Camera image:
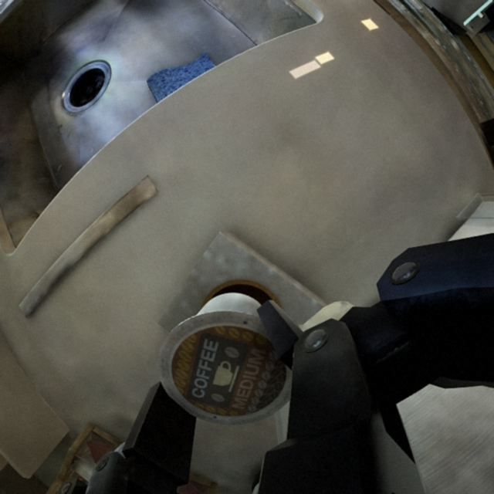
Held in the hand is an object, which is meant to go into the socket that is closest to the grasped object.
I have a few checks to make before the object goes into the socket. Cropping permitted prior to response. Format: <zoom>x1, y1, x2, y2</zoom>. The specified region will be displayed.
<zoom>130, 220, 310, 400</zoom>
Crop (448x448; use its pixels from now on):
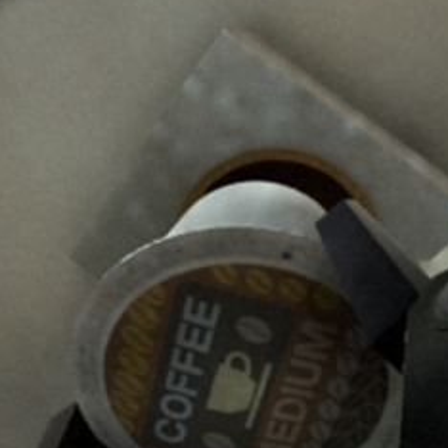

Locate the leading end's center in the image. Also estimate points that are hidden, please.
(257, 264)

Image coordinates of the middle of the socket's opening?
(276, 249)

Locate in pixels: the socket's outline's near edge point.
(289, 160)

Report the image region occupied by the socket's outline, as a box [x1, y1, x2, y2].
[185, 160, 369, 329]

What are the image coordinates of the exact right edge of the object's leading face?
(345, 274)

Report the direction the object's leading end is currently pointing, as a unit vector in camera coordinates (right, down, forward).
[-0.01, -0.10, 0.99]

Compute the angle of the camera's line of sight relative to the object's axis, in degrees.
24°

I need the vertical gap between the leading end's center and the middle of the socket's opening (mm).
15.8 mm

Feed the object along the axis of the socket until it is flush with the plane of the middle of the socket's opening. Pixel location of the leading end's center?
(262, 237)

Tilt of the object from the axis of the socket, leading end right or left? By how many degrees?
left, 1°

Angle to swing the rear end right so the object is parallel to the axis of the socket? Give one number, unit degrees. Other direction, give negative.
-1

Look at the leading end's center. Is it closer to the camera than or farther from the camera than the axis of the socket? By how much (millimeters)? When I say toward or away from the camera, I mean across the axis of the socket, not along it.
closer, 2.6 mm

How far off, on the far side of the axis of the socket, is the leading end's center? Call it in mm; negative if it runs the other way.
-2.6

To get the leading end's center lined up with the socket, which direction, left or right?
right

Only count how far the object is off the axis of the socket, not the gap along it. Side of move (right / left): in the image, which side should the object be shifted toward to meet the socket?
Right
